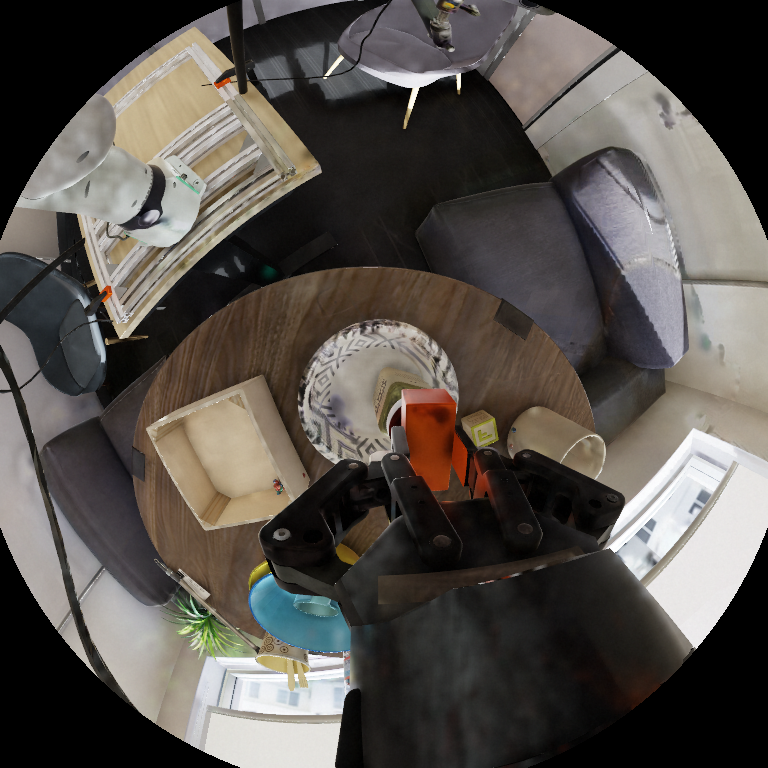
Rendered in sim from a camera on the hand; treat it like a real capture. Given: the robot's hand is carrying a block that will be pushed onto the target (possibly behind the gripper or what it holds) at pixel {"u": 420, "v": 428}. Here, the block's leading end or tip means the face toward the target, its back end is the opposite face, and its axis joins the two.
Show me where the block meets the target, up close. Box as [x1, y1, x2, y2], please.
[360, 370, 500, 510]
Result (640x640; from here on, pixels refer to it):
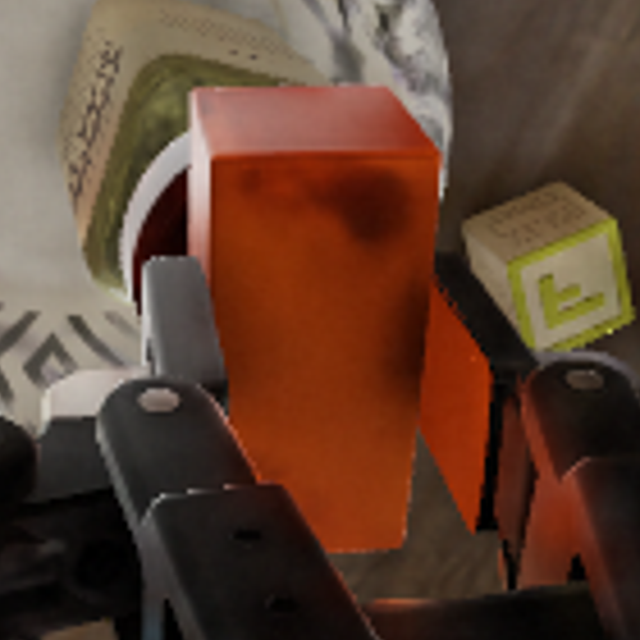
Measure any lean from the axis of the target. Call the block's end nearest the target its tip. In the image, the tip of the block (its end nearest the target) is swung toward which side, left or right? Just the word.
right
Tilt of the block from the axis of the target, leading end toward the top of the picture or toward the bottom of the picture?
Up
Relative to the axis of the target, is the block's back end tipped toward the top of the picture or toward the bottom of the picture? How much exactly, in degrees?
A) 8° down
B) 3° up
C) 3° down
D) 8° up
C
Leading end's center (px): (284,276)
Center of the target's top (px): (275,269)
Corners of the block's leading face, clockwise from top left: (190,85), (390,82), (364,441), (185,449)
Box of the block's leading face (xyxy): [185, 82, 390, 449]
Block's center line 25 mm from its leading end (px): (312,357)
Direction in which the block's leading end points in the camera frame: [-0.02, -0.27, 0.96]
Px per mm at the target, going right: 6.5
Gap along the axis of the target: 3.0 mm
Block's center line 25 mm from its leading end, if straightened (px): (328,348)
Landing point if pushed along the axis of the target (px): (279,269)
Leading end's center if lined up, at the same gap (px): (280,277)
